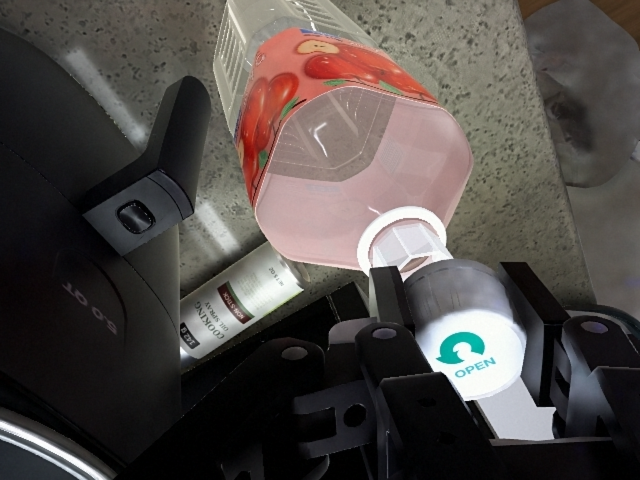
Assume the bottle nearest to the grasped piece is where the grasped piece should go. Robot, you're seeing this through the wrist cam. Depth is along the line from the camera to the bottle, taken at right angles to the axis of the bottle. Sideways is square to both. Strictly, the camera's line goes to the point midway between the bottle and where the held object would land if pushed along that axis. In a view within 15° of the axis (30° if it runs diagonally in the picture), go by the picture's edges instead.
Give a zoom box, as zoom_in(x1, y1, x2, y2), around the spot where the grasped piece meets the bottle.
zoom_in(280, 100, 590, 410)
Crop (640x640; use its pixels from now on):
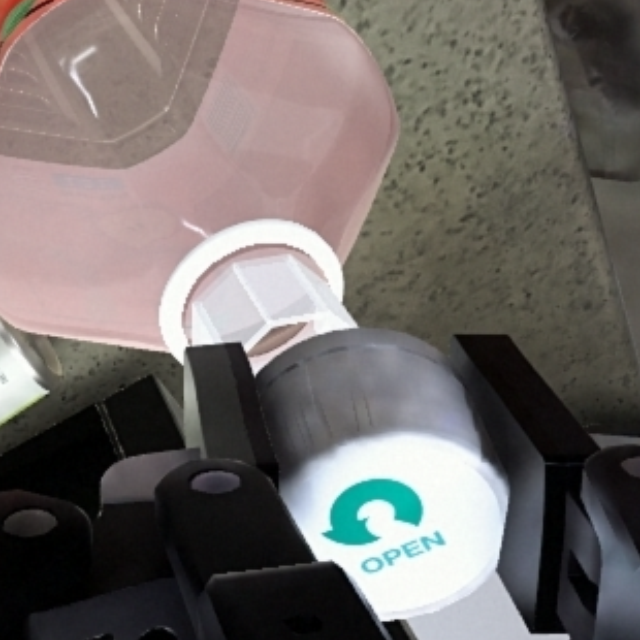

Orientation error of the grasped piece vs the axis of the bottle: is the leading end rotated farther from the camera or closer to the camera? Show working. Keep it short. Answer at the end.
Leading end at (351, 426)
20 mm back along its center line: (381, 529)
If it were straight, that would be at (420, 531)
The difference has a component of 17.5 px closer to the camera
At about 5.46 px/mm, that's 17.5 / 5.46 = 3.2 mm
Its rear end leans asin(3.2 / 20) = 9° that way, so its leading end points farther from the camera
=> farther

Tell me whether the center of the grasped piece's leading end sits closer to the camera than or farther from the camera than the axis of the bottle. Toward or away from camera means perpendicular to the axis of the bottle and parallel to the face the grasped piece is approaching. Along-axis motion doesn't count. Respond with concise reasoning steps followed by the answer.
Leading end at (351, 426), bottle at (295, 376)
Gap along the axis ≈ 29.7 mm
Pushed straight on, it lands at (271, 304)
Its miss has a component of 73.3 px closer to the camera
Scale that way ≈ 4.82 px/mm
Offset = 73.3 / 4.82 = 15.2 mm
=> closer

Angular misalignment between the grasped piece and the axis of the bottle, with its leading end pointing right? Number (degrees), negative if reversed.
11

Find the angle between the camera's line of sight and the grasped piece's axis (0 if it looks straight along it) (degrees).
39°

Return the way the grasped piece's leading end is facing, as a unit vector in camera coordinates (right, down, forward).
[0.01, -0.51, 0.86]

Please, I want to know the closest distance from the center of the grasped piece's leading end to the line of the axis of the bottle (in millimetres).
15.5 mm
